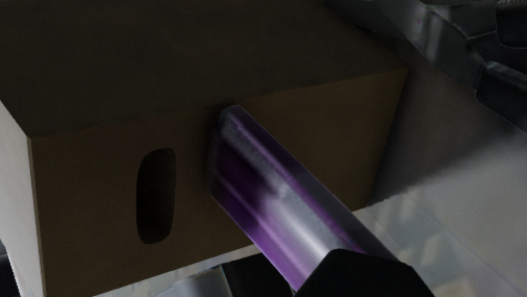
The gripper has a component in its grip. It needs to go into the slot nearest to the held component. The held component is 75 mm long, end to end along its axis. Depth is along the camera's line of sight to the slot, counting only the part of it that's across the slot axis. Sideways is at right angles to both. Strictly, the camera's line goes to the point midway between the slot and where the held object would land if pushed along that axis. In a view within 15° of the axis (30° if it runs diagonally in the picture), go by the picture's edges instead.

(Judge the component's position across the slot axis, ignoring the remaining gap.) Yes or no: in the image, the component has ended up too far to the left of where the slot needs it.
No
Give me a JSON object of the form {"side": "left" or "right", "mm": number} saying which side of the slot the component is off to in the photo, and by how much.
{"side": "right", "mm": 17}
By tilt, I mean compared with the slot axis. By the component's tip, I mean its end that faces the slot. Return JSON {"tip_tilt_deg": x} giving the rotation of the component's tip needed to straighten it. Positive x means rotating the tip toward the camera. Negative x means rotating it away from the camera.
{"tip_tilt_deg": -3.2}
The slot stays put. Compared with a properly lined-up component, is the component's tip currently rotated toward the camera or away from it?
The tip is rotated 3.2° toward the camera.
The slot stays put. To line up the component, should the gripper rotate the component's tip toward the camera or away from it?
Rotate the tip 3.2° away from the camera.
